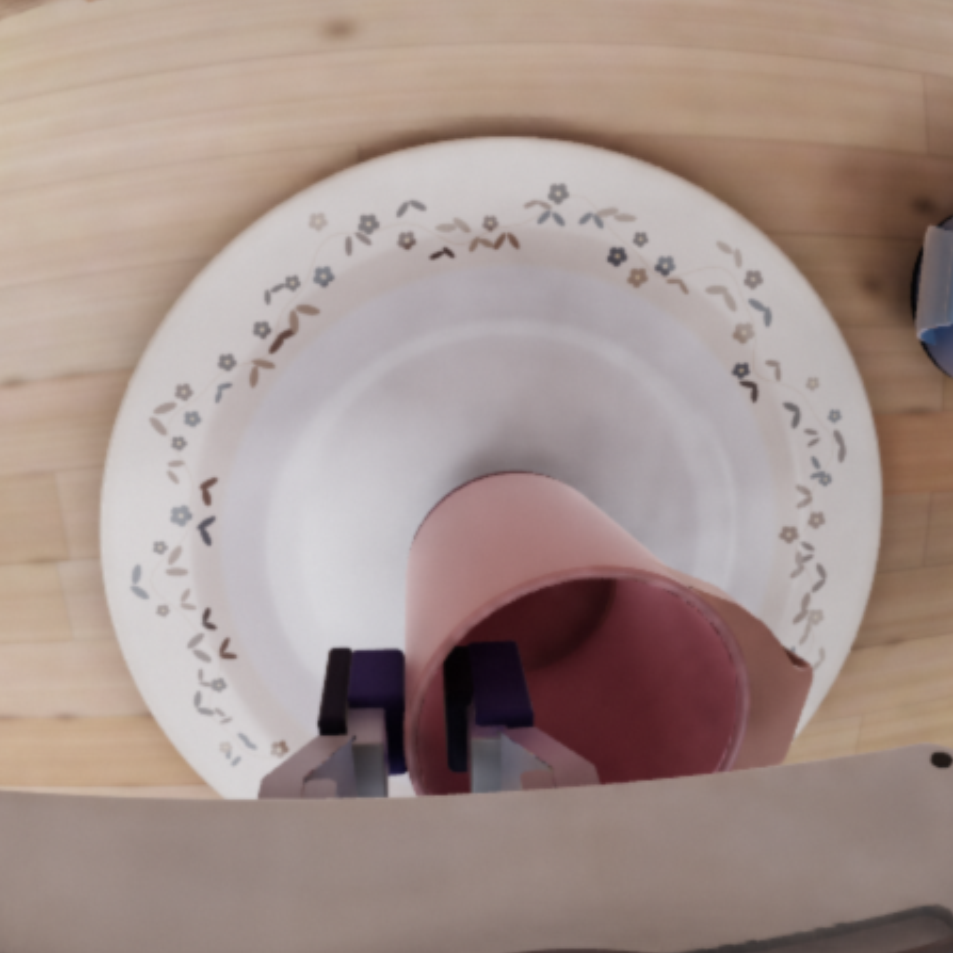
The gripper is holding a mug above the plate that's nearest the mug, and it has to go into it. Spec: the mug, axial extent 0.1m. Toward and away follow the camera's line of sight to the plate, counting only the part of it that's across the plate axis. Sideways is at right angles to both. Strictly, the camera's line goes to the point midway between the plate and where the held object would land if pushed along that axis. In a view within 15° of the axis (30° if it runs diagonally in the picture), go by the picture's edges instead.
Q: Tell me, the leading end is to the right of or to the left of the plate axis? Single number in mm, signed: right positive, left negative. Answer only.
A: -0.6
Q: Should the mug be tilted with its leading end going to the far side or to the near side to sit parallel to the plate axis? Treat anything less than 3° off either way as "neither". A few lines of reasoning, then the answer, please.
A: Leading end at [510, 572]
50 mm back along its center line: [541, 638]
If it were straight, that would be at [537, 640]
The difference has a component of 0.6 px to the near side
At about 3.42 px/mm, that's 0.6 / 3.42 = 0.2 mm
Its rear end leans asin(0.2 / 50) = 0° that way
Answer: neither
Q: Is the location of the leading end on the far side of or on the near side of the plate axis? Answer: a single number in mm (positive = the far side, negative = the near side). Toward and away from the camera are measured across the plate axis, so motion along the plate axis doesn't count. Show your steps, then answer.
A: Leading end at [510, 572], plate at [512, 572]
Gap along the axis ≈ 6.4 mm
Pushed straight in, it lands at [508, 565]
Its miss has a component of 8.3 px to the near side
Scale that way ≈ 2.88 px/mm
Offset = 8.3 / 2.88 = 2.9 mm
Answer: -2.9
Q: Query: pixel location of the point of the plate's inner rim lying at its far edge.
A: [621, 855]
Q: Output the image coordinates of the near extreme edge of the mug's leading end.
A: [474, 478]
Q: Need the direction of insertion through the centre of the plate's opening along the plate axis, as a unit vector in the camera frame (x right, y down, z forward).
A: [-0.07, -0.29, 0.95]
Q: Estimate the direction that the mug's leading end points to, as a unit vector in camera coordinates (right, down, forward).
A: [-0.08, -0.28, 0.96]
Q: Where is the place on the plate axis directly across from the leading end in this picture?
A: [515, 579]
